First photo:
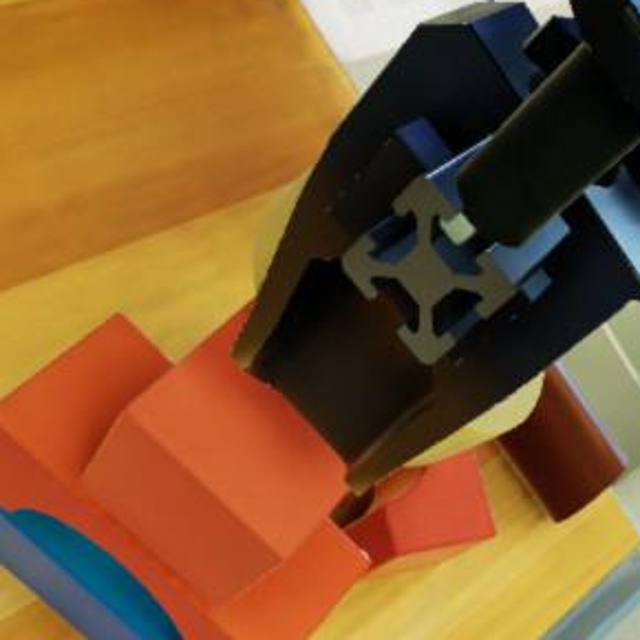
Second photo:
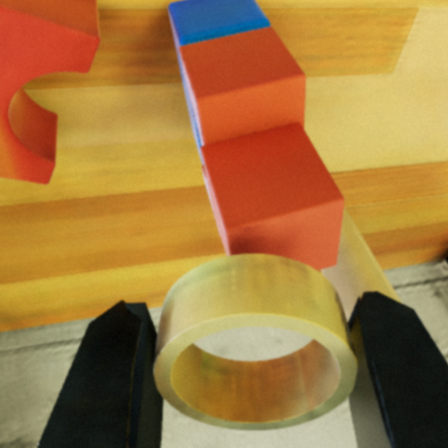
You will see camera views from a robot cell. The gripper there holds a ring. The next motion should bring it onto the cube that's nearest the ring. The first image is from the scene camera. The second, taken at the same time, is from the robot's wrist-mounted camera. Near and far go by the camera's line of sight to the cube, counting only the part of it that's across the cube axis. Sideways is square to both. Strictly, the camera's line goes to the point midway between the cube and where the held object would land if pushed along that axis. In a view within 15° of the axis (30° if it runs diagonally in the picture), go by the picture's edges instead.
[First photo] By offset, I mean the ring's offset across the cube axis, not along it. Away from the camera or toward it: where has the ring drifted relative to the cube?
Away from it
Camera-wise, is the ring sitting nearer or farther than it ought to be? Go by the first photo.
farther
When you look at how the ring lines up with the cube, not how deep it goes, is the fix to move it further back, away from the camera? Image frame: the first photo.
No
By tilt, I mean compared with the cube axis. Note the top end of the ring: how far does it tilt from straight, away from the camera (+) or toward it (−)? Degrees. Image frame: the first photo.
12.8°
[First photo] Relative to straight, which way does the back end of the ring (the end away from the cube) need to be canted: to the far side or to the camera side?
Camera side
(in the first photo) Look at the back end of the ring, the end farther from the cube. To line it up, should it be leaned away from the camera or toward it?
Toward it
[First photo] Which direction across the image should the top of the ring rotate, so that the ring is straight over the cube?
Left
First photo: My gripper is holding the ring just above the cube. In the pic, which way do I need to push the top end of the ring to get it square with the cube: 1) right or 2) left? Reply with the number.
2
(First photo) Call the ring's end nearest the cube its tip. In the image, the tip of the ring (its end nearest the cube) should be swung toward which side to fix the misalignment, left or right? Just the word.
right
